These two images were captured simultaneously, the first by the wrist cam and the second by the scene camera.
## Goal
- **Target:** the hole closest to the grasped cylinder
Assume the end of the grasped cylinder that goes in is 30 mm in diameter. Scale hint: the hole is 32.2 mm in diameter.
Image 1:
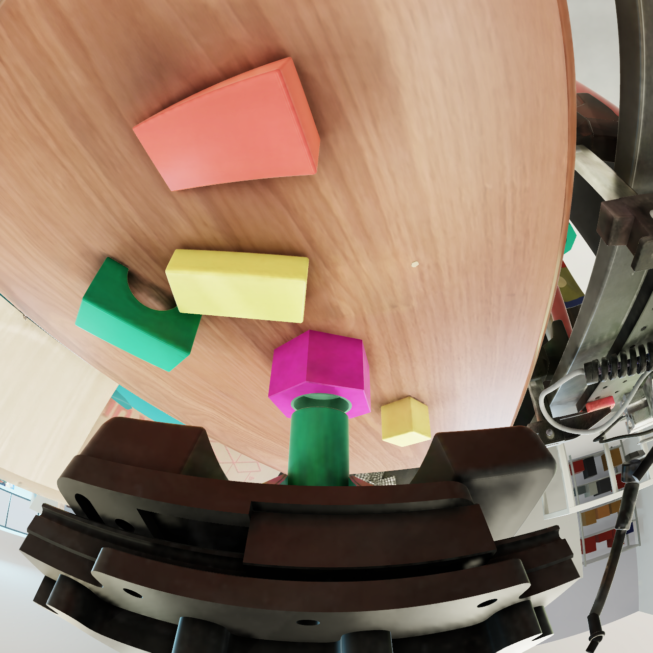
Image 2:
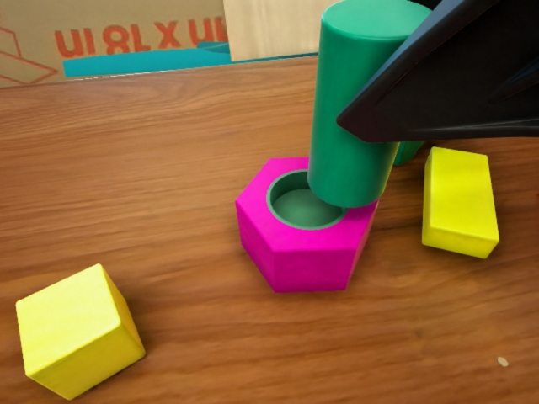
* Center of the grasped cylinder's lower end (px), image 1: [319, 416]
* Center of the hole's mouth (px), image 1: [321, 406]
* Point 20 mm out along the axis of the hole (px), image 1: [320, 439]
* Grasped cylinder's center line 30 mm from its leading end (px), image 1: [318, 473]
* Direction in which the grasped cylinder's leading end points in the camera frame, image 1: [0.02, -0.81, 0.59]
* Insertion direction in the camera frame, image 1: [0.03, -0.80, 0.60]
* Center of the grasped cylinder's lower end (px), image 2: [345, 180]
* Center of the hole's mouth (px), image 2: [307, 197]
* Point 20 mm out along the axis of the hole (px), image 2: [310, 161]
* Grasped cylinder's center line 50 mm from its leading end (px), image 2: [368, 54]
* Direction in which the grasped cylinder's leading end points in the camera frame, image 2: [0.03, 0.67, 0.74]
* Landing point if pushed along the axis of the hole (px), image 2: [341, 201]
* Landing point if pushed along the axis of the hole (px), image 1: [320, 395]

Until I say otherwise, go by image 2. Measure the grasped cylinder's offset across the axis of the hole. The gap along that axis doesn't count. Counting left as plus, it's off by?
-14.1 mm
